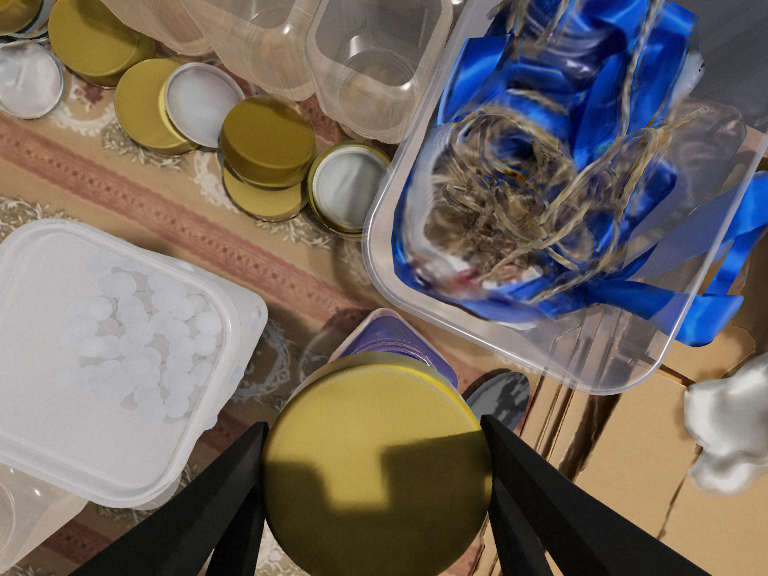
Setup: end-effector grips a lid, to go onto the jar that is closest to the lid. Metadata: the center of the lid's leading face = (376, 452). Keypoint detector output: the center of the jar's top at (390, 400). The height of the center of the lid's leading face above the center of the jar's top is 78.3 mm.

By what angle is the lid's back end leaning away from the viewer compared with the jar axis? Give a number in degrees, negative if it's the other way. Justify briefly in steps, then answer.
If it were straight, the lid would be seen about 24° from end-on
It's seen about 25° from end-on
Its back end leans 25 - 24 = 1° away from the viewer, so its leading end points toward the viewer
Answer: 1
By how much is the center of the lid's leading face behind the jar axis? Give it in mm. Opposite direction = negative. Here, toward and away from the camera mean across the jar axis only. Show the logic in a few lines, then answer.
Leading end at (376, 452), jar at (390, 400)
Gap along the axis ≈ 78.3 mm
Pushed straight on, it lands at (375, 379)
Its miss has a component of 22.3 px toward the viewer
Scale that way ≈ 2.07 px/mm
Offset = 22.3 / 2.07 = 10.8 mm
Answer: -10.8
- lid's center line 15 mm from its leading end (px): (376, 480)
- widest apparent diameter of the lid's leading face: 204 px
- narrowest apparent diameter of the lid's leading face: 198 px
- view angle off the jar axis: 18°
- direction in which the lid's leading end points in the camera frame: [-0.02, -0.04, 1.00]
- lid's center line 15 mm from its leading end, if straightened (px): (376, 479)
